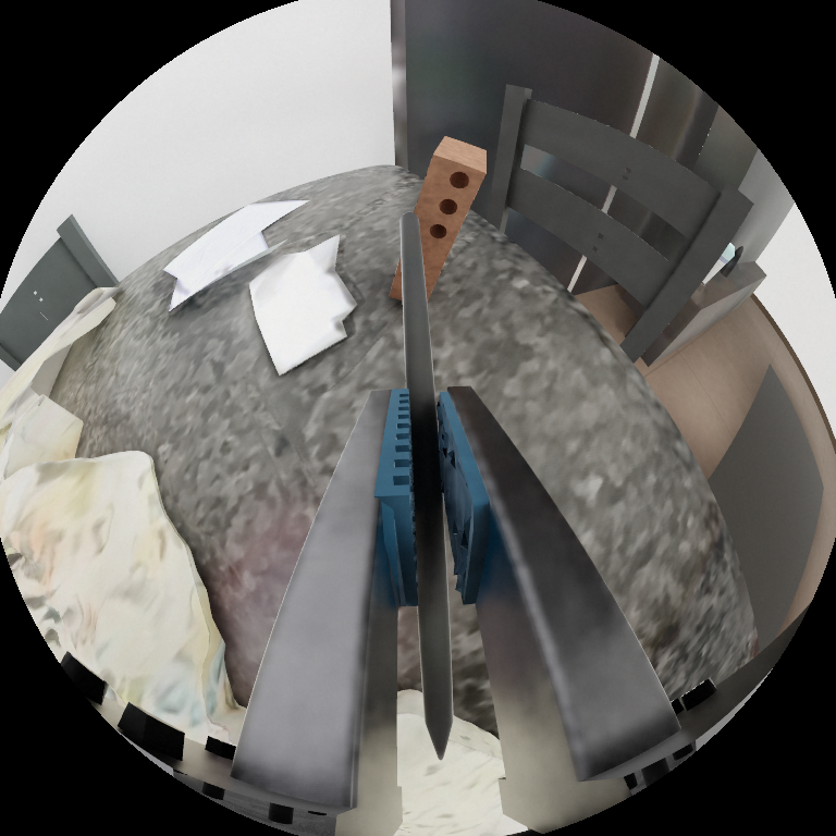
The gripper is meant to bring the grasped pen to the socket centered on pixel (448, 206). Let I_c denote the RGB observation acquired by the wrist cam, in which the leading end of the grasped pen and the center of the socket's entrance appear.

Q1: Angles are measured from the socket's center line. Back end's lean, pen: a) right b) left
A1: a
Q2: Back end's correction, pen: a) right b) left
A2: b
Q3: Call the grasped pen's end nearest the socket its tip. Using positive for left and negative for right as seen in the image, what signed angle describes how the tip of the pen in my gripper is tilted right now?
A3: 14°
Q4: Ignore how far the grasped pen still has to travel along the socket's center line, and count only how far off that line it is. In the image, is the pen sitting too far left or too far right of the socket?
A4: Left
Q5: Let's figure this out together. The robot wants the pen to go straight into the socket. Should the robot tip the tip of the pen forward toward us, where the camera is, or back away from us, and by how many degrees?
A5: Back away from us, 3 degrees.
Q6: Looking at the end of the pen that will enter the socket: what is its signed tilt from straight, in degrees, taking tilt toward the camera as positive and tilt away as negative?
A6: 3°
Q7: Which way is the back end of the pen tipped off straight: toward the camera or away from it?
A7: The back end is tipped away from the camera.
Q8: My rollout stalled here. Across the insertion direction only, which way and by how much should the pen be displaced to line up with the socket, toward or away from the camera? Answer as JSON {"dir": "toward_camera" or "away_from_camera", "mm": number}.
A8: {"dir": "away_from_camera", "mm": 2.6}
